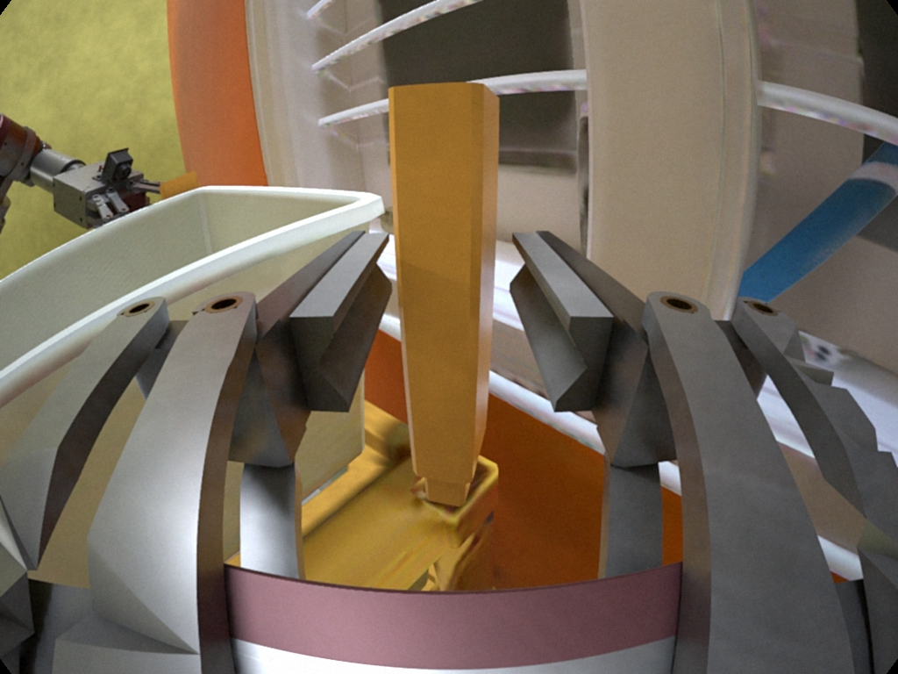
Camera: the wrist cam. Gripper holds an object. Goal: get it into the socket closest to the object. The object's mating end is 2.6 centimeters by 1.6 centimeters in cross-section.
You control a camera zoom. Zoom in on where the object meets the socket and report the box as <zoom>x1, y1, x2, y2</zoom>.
<zoom>260, 270, 610, 620</zoom>
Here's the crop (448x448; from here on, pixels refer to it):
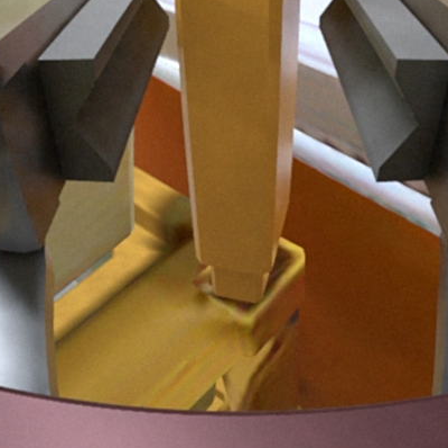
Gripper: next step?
Tilt the object's tail end 5° left, pivoting on its lower end. Roll it 26° clockwise, as seen from its tail end. Shift the object 1.0 mm right and 5.0 mm away from the camera. Then slide it straight in.
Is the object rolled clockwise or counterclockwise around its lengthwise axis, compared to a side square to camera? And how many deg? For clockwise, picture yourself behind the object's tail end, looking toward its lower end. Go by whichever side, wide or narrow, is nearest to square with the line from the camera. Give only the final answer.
14° clockwise
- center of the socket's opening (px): (248, 268)
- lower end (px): (245, 268)
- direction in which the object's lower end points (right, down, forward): [0.01, 0.87, 0.49]
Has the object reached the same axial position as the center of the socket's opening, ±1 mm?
no
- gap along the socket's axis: 6.3 mm
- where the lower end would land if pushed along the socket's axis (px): (246, 279)
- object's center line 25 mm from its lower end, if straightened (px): (238, 217)
